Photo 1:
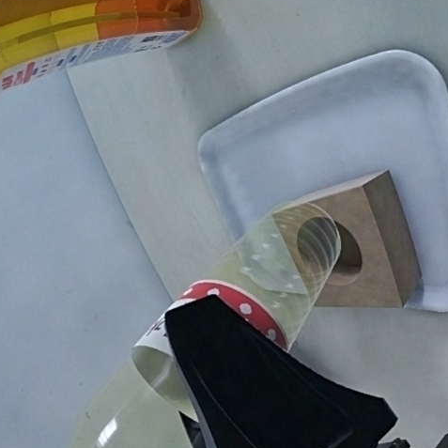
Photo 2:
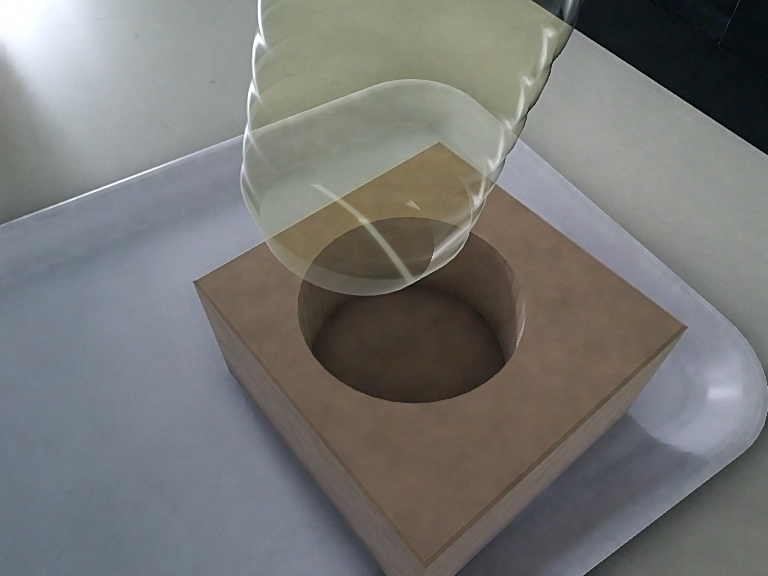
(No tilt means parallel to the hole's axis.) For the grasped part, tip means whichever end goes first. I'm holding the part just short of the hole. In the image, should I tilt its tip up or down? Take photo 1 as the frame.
Down

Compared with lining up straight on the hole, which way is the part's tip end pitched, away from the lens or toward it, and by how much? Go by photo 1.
Away from the lens, 10°

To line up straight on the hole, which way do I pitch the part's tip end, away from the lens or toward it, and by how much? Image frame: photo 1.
Toward the lens, 10°

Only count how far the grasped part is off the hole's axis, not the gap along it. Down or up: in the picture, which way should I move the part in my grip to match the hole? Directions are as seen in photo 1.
down

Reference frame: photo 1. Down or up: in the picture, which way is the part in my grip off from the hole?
up

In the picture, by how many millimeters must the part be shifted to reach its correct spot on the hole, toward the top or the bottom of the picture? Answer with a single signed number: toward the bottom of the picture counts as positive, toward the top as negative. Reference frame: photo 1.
+21.0 mm
